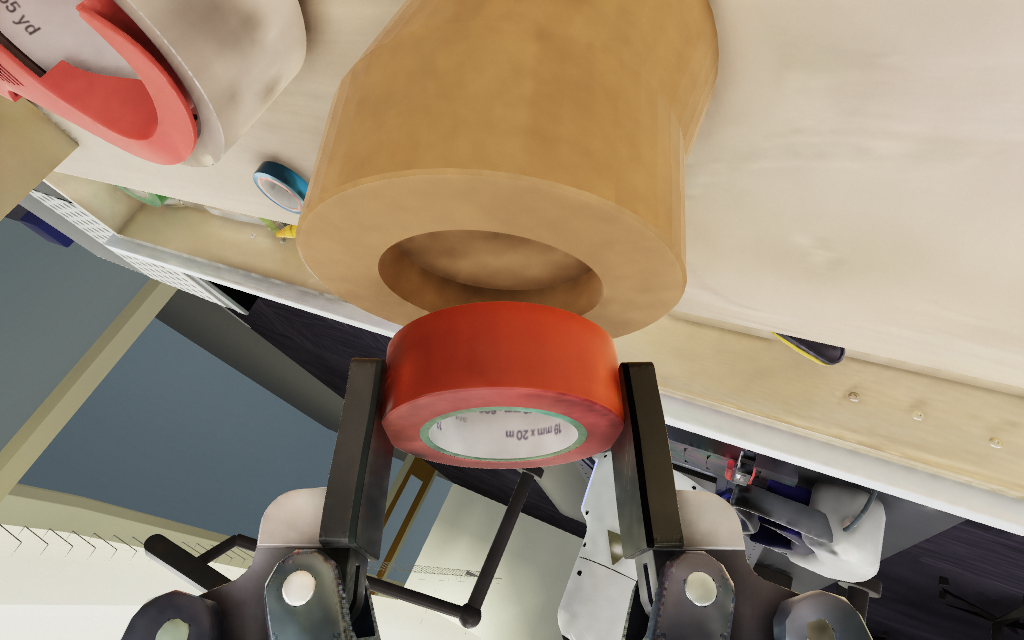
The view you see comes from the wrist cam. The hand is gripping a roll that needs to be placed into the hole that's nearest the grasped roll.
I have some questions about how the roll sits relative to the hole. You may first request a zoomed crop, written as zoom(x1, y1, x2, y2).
zoom(280, 150, 720, 590)
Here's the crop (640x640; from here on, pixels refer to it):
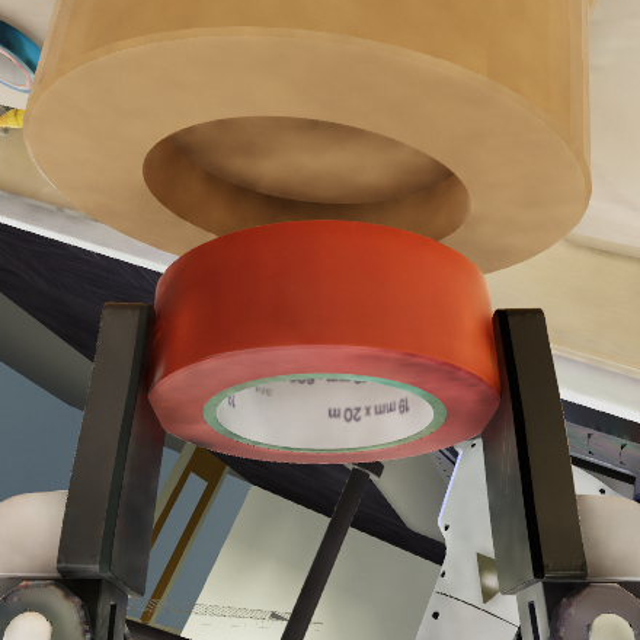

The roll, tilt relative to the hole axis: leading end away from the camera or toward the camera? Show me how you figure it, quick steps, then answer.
Leading end at (323, 304)
10 mm back along its center line: (323, 362)
If it were straight, that would be at (316, 365)
The difference has a component of 2.4 px toward the camera
At about 1.41 px/mm, that's 2.4 / 1.41 = 1.7 mm
Its tail end leans asin(1.7 / 10) = 10° that way, so its leading end points away from the camera
Answer: away

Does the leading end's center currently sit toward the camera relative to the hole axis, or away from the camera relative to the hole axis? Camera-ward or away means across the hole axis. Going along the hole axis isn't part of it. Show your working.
Leading end at (323, 304), hole at (306, 200)
Gap along the axis ≈ 16.7 mm
Pushed straight in, it lands at (333, 210)
Its miss has a component of 6.8 px away from the camera
Scale that way ≈ 2.42 px/mm
Offset = 6.8 / 2.42 = 2.8 mm
Answer: away

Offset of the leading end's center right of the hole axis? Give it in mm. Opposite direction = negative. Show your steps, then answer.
Leading end at (323, 304), hole at (306, 200)
Gap along the axis ≈ 16.7 mm
Pushed straight in, it lands at (333, 210)
Its miss has a component of 28.2 px right
Scale that way ≈ 5.97 px/mm
Offset = 28.2 / 5.97 = 4.7 mm
Answer: 4.7

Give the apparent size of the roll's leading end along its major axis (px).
332 px

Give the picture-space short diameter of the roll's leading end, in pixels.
148 px

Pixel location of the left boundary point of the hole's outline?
(144, 180)

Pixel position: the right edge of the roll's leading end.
(484, 309)

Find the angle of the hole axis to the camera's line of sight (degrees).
66 deg

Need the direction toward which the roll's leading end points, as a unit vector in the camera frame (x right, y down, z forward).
[-0.01, -0.86, 0.51]

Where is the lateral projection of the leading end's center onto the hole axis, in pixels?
(294, 295)
